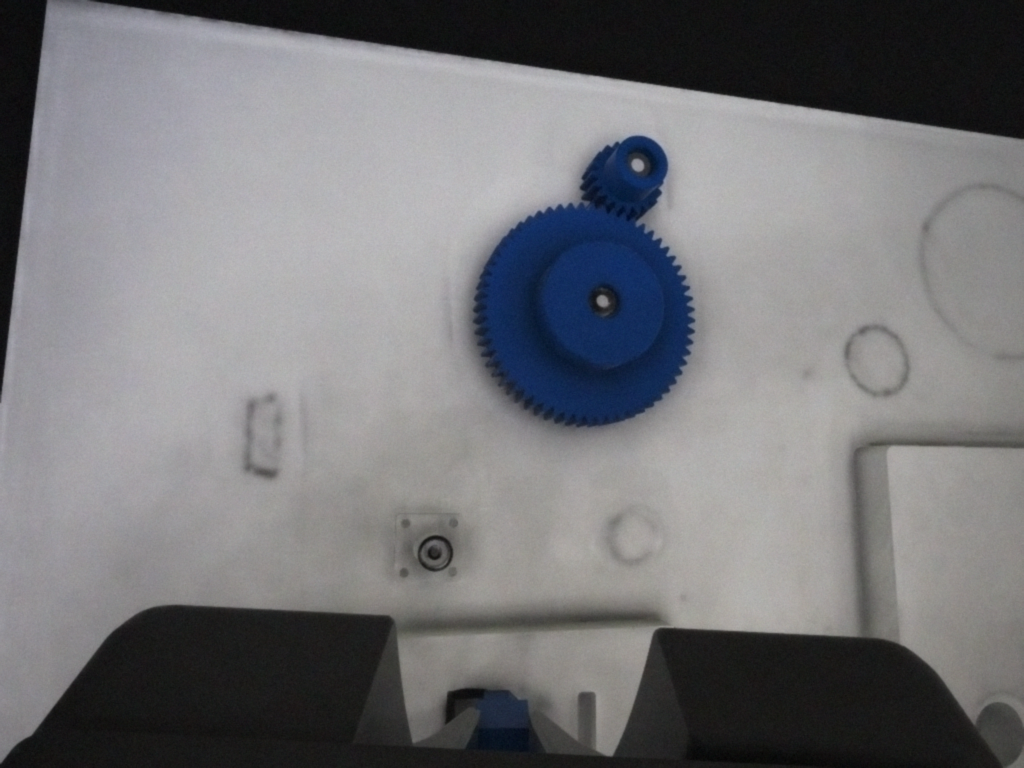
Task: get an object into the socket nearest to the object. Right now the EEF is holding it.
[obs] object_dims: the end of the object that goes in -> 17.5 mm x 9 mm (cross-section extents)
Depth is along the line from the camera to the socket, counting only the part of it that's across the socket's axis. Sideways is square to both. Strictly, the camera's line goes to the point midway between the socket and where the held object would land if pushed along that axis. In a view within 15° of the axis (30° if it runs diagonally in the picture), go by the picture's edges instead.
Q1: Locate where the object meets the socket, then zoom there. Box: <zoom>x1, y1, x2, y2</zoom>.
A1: <zoom>410, 588, 590, 768</zoom>
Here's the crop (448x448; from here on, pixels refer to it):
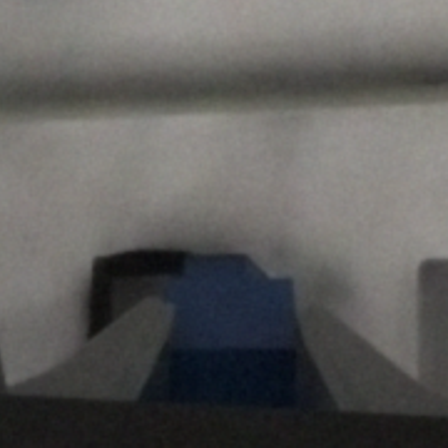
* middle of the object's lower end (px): (232, 346)
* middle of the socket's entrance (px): (160, 374)
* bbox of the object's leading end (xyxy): [185, 254, 278, 440]
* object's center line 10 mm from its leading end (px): (231, 394)
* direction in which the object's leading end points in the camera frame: [0.00, 0.07, 1.00]
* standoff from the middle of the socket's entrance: 2.5 mm
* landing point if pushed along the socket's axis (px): (226, 337)
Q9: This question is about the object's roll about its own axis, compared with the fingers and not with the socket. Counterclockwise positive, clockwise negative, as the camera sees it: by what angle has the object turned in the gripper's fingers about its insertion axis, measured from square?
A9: 3°
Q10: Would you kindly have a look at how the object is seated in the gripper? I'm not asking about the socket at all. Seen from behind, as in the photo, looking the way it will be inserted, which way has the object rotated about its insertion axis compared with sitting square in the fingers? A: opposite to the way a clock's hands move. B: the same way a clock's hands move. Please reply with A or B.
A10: A
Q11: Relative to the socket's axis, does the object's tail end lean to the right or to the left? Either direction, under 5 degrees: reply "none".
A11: left
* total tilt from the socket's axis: 13 degrees
